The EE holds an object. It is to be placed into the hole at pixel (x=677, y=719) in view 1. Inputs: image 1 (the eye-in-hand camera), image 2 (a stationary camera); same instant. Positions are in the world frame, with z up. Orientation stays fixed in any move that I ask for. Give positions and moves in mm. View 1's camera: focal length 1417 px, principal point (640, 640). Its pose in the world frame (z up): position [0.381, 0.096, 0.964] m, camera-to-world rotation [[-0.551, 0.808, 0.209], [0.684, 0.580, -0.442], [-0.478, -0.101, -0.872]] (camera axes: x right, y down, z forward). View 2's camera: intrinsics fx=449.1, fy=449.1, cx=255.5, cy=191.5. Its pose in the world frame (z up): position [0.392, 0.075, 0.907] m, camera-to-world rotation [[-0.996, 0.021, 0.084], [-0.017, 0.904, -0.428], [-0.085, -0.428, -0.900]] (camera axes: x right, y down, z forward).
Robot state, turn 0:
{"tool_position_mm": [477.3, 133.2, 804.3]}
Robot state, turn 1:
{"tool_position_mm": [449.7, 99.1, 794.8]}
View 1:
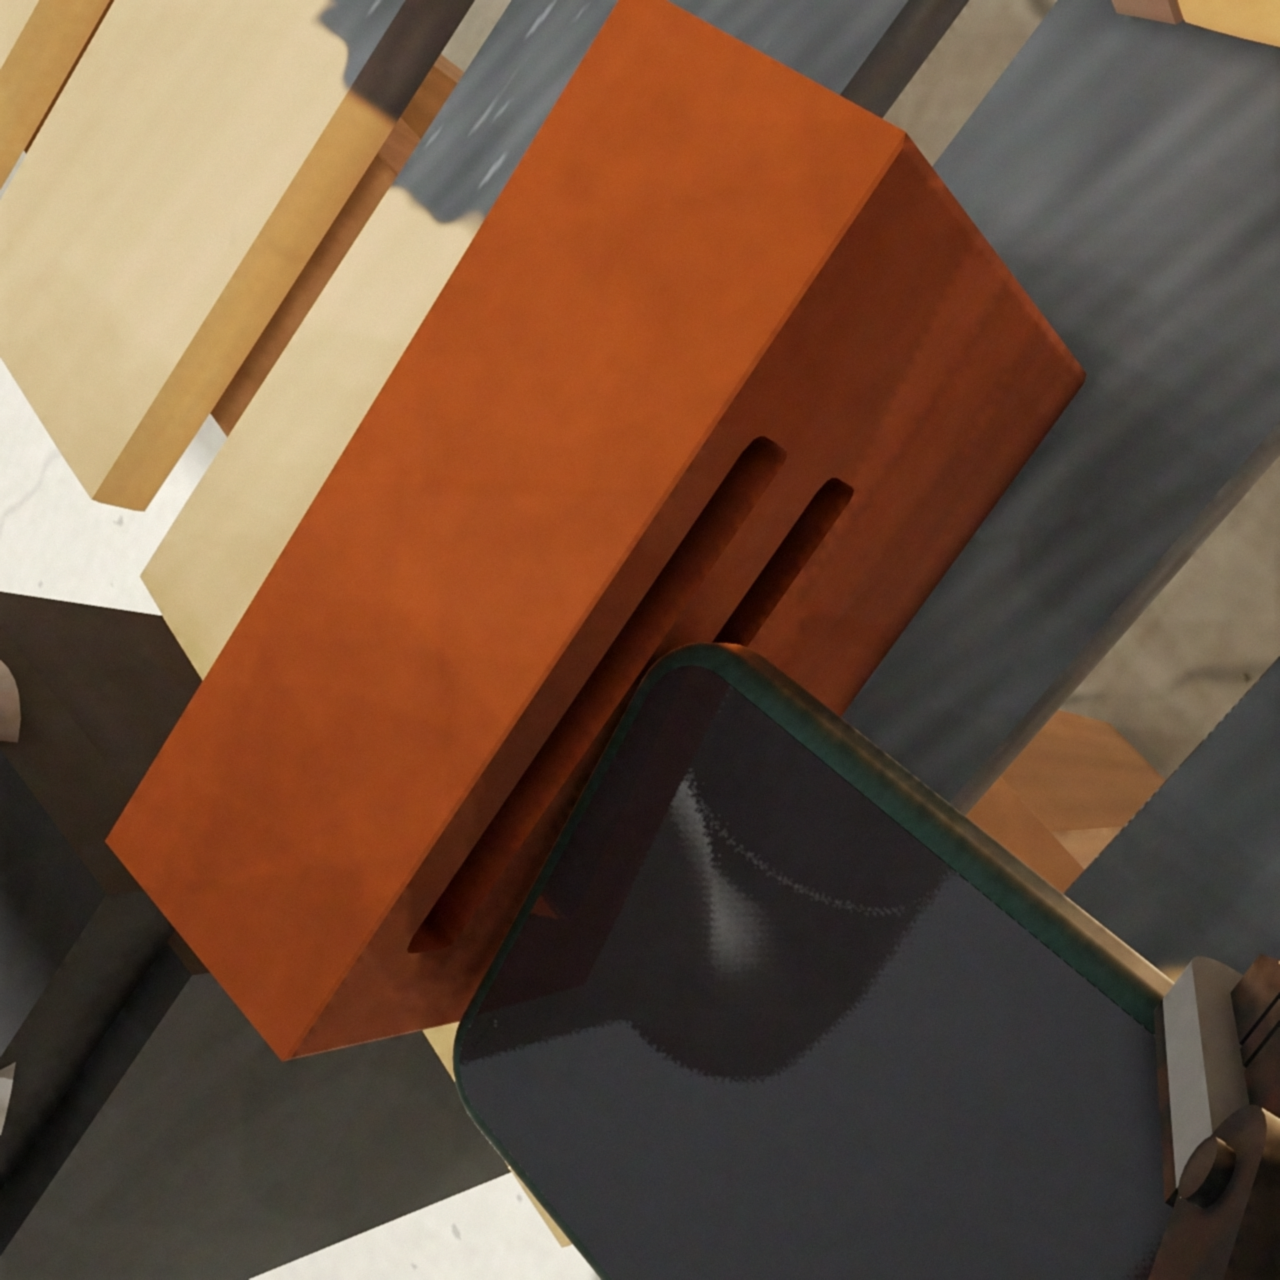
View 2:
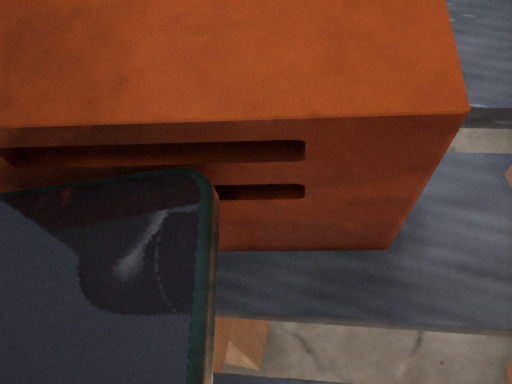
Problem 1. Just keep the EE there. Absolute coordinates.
[449.7, 99.1, 794.8]
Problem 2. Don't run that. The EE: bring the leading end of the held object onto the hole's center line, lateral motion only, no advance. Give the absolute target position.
[426.9, 99.1, 784.8]
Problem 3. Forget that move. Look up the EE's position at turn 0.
[477.3, 133.2, 804.3]
